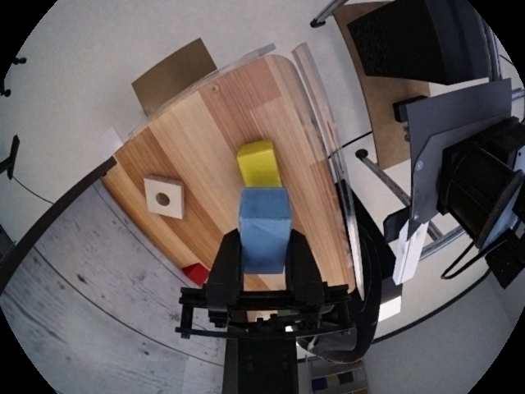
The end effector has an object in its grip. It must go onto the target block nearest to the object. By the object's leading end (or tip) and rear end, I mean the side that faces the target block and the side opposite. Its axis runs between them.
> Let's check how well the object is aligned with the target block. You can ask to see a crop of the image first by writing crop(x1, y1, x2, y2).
crop(160, 100, 330, 270)
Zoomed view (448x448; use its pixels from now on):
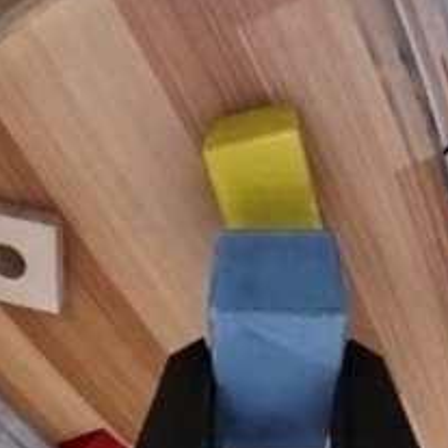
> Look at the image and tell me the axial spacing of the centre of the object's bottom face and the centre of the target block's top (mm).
27
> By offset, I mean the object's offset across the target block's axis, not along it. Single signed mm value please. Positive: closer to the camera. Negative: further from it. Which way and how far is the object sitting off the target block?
-13
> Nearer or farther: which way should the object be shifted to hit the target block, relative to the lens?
Nearer
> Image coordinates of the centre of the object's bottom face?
(274, 315)
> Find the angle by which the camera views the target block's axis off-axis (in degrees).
30
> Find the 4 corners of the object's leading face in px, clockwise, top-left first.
(216, 227), (336, 227), (317, 380), (226, 380)
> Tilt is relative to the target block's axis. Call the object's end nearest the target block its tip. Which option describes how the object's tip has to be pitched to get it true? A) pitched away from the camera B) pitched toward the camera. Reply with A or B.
A
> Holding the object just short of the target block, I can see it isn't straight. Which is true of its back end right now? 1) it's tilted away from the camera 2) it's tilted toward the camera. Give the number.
1
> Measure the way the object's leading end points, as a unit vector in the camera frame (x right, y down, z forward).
[-0.01, -0.62, 0.78]
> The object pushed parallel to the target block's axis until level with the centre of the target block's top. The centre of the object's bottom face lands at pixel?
(272, 261)
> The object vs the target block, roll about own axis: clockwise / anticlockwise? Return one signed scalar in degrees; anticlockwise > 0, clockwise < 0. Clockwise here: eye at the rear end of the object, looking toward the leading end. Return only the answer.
-14
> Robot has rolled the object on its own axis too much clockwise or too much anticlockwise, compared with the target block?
clockwise
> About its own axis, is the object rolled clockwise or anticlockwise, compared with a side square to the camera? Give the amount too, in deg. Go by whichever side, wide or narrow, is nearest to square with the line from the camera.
2 deg clockwise
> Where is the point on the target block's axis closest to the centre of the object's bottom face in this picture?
(274, 278)
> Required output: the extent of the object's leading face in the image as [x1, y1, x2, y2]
[216, 227, 336, 380]
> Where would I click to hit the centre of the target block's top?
(273, 227)
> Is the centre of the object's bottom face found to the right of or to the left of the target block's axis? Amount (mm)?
0 mm
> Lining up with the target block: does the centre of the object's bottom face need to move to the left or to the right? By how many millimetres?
0 mm
